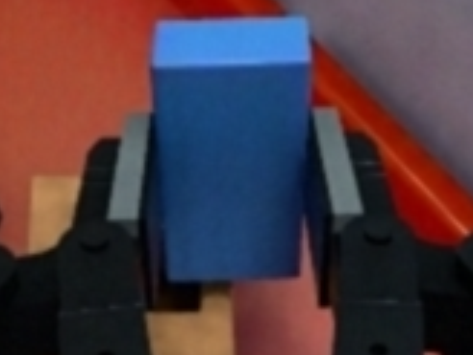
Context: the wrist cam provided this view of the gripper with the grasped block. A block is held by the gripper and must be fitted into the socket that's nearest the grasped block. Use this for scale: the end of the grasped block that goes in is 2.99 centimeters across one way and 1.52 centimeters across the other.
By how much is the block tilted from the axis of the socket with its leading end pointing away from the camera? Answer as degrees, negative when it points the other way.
-22

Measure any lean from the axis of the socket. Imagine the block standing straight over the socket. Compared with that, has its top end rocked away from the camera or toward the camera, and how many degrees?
Away from the camera, 22 degrees.

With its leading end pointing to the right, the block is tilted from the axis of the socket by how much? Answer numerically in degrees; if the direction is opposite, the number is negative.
+3

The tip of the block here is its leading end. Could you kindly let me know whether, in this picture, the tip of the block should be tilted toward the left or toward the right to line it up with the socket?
The tip should be tilted toward the left.

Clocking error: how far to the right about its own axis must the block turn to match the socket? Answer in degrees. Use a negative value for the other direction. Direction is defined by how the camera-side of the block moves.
+2

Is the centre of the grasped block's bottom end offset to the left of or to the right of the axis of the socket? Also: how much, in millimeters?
23 mm right

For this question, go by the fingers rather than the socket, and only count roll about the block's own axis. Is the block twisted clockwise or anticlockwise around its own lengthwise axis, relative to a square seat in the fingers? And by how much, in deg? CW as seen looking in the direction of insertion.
0 deg

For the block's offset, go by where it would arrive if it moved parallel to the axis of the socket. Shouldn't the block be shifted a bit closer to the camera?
Yes

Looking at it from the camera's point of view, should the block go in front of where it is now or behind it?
front
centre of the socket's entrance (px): [133, 278]
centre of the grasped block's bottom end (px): [234, 257]
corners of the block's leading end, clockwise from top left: [170, 235], [297, 231], [301, 280], [167, 283]
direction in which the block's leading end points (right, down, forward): [0.04, 0.87, 0.49]
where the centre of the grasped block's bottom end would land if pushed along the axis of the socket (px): [233, 266]
